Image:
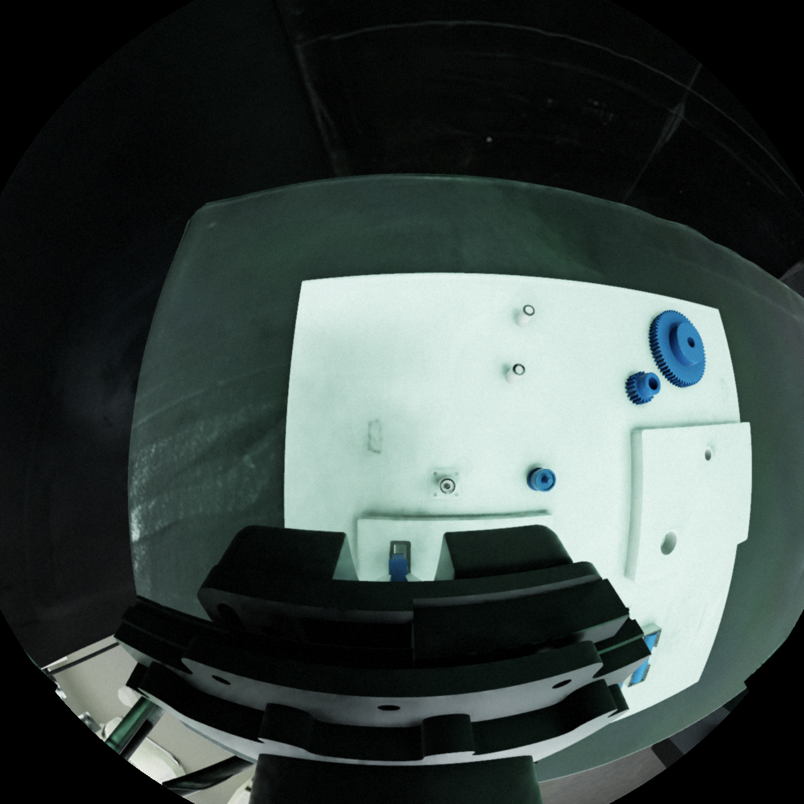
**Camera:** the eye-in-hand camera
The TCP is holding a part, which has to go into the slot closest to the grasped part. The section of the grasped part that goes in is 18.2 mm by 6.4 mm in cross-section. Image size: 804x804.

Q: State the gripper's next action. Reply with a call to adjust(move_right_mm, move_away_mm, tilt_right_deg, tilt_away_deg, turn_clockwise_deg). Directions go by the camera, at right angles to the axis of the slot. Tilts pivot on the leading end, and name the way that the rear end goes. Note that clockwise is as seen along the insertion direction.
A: adjust(-0.2, -1.8, -7, -7, 1)
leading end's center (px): (398,567)
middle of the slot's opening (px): (400,560)
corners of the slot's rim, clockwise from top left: (393,544), (406,544), (406,575), (393,574)
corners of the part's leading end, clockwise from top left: (392,553), (404,553), (404,581), (393,581)
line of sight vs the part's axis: 28°
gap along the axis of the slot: 8 mm
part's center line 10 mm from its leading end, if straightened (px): (396,573)
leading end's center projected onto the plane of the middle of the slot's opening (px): (399,562)
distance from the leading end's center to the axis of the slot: 2 mm
